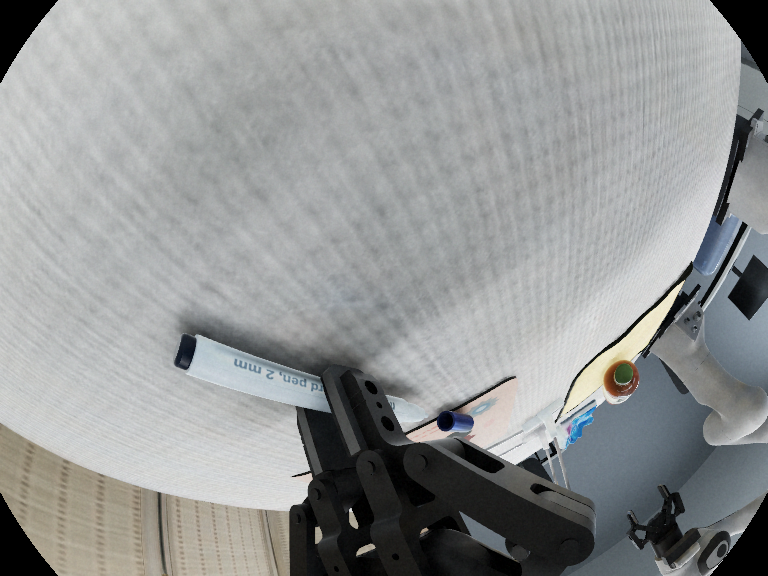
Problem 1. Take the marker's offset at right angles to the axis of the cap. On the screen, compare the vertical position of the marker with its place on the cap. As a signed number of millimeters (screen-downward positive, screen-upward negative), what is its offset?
-2 mm
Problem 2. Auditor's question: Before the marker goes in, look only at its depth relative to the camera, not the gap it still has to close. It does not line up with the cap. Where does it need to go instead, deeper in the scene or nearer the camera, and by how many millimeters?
Deeper in the scene, 6 mm
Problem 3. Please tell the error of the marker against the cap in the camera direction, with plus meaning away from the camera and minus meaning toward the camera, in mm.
-6 mm
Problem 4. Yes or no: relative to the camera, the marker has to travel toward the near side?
No
